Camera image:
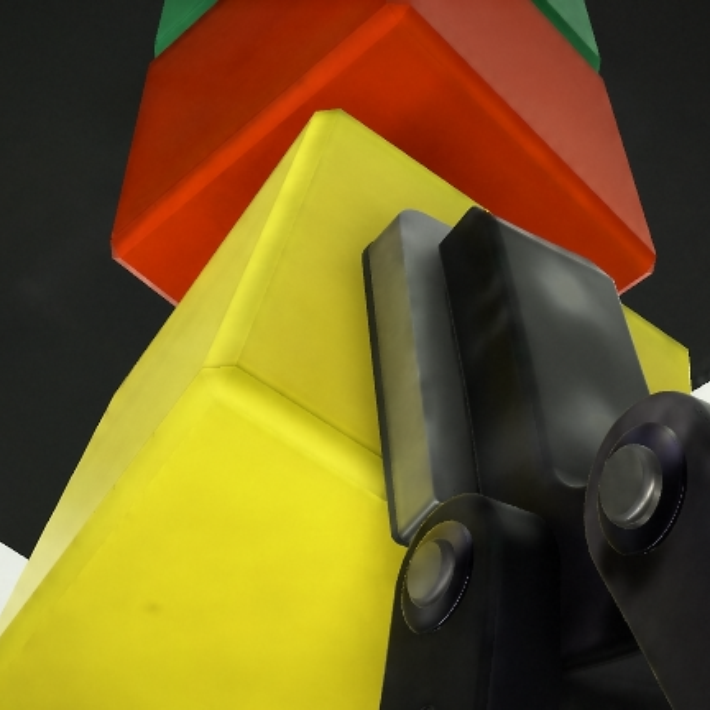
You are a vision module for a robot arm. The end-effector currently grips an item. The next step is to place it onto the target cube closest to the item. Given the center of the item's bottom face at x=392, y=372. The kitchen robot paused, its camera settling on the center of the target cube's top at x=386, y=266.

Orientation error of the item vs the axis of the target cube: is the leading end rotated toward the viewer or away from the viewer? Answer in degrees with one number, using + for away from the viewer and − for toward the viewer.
5.5
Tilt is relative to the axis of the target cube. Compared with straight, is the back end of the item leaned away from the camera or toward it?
Toward the camera
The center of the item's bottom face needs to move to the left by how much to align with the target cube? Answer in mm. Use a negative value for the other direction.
0.2
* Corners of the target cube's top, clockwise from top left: x=107, y=259, x=399, y=9, x=660, y=272, x=376, y=465
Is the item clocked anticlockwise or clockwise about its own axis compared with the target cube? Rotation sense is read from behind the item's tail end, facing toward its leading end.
Anticlockwise
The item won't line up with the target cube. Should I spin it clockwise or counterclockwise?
Spin it 14.1° clockwise.
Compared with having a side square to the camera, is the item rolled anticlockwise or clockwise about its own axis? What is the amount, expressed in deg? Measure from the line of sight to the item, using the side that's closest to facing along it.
Clockwise, 22.9°
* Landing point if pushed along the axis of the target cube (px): x=388, y=280
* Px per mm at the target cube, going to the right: 8.1
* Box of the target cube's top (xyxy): [107, 9, 660, 465]
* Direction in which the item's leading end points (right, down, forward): [0.14, -0.56, 0.82]
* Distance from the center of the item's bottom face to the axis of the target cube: 2.3 mm
